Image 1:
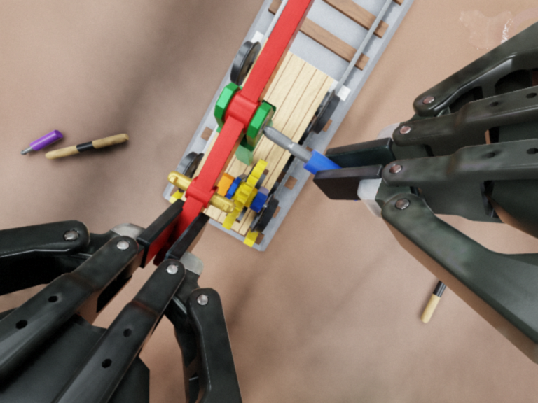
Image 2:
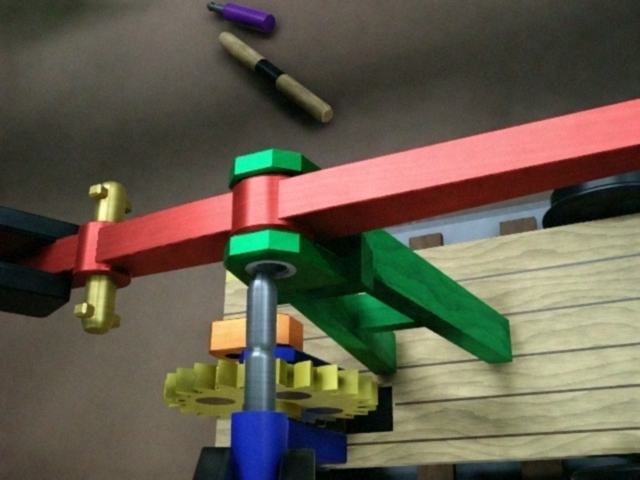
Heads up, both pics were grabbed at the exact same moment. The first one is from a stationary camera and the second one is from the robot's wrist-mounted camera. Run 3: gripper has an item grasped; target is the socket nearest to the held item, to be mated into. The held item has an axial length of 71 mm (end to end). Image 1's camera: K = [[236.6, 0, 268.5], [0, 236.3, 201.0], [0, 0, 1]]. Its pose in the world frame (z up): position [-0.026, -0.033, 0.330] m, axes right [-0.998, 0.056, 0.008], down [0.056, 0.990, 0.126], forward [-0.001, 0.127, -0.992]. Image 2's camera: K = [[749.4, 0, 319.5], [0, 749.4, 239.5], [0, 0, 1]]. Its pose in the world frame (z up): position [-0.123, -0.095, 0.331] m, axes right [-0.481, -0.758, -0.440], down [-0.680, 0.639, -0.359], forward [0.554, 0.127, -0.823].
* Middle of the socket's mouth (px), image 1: (263, 124)
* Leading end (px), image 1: (263, 128)
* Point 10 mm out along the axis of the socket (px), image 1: (278, 133)
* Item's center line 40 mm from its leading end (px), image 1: (320, 165)
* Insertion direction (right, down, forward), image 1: [-0.87, -0.49, -0.08]
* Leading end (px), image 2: (262, 274)
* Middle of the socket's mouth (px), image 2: (270, 269)
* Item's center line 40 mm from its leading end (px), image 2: (259, 453)
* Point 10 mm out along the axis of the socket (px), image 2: (269, 310)
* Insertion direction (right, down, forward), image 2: [0.01, -0.92, 0.39]
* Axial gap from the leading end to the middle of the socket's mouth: 1.2 mm
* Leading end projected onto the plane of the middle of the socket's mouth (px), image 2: (262, 269)
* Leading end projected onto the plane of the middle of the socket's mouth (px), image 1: (262, 127)
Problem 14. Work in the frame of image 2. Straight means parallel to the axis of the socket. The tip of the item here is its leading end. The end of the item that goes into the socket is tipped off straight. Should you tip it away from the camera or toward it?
away
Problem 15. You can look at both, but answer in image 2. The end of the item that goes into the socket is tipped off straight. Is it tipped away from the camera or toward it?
toward
